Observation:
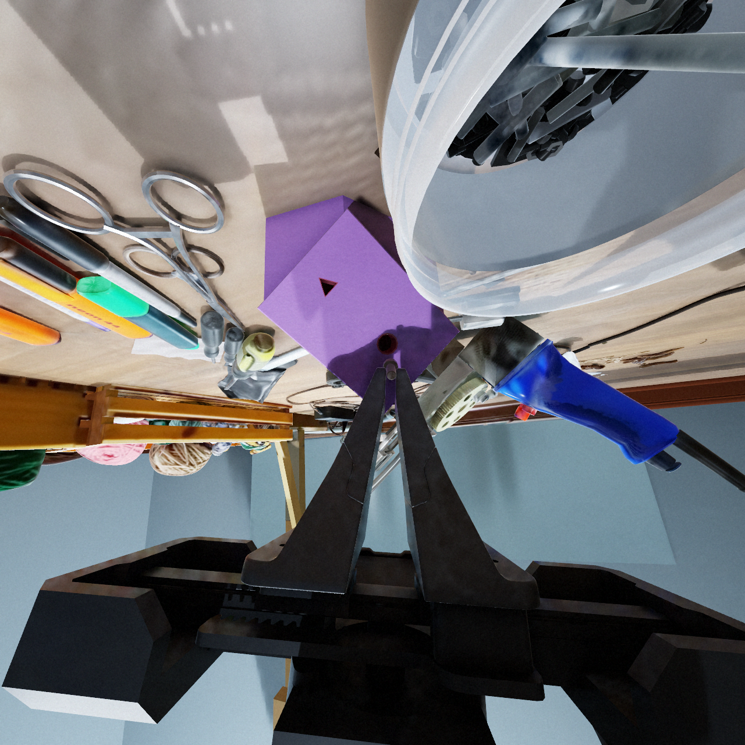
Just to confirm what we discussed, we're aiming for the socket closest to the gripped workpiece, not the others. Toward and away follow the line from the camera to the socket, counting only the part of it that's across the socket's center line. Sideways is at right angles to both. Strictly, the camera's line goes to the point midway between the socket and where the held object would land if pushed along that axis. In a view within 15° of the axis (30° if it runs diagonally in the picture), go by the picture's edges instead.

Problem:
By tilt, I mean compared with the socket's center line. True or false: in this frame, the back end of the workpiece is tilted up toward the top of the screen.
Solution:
False

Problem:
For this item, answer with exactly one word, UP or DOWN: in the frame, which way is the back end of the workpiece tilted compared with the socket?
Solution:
DOWN

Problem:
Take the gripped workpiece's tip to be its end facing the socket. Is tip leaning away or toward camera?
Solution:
away

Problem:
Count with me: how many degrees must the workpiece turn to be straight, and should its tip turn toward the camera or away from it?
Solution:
9 degrees, toward the camera.

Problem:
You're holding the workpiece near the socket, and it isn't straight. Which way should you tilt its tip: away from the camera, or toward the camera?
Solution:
toward

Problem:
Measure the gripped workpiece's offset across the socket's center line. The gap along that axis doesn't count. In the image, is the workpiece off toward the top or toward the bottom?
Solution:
Bottom
